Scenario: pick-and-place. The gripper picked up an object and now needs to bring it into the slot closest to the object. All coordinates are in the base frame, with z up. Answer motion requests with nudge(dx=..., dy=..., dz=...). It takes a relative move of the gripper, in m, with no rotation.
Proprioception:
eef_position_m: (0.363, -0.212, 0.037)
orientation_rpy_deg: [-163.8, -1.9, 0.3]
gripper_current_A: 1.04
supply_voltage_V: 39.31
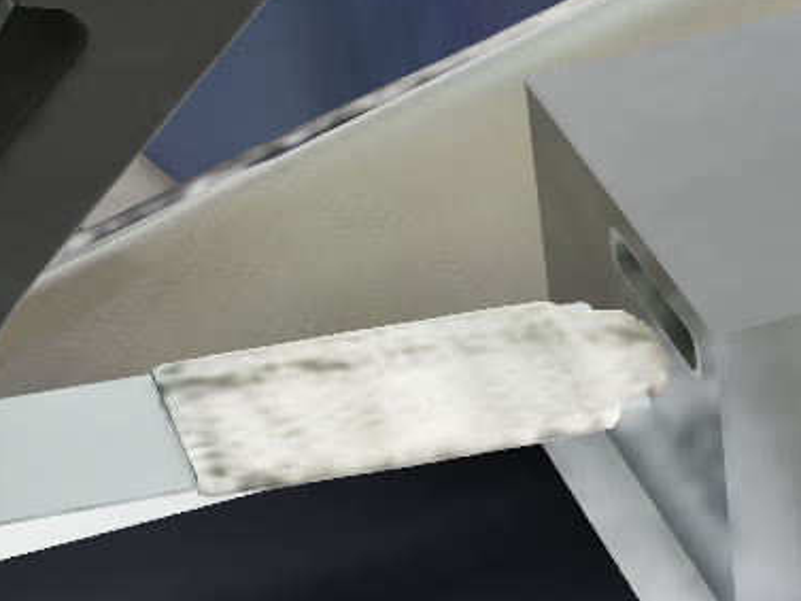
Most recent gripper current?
1.04 A

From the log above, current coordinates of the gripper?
(0.363, -0.212, 0.037)
